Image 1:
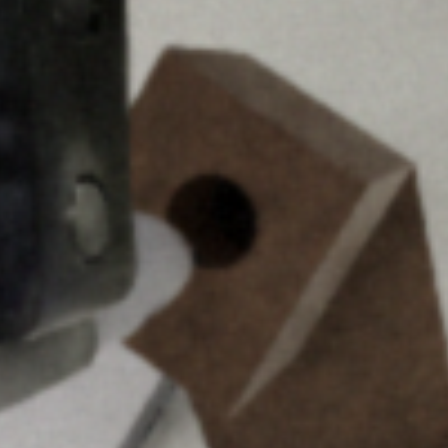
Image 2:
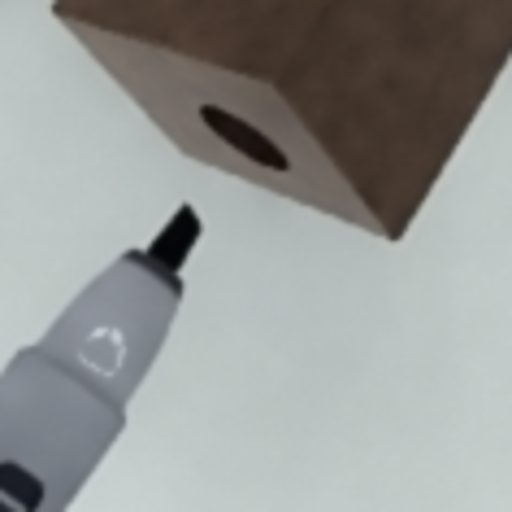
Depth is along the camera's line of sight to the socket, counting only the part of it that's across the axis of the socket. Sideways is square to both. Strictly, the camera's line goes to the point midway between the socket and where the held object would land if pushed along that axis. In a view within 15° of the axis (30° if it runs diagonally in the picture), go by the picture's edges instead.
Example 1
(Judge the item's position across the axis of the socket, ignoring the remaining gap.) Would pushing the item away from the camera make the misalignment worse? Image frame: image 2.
Yes
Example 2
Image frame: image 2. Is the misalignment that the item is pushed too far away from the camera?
Yes
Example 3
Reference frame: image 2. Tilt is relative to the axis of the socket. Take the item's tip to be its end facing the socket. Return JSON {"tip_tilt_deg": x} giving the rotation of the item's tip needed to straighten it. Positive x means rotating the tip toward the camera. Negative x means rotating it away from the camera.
{"tip_tilt_deg": 5}
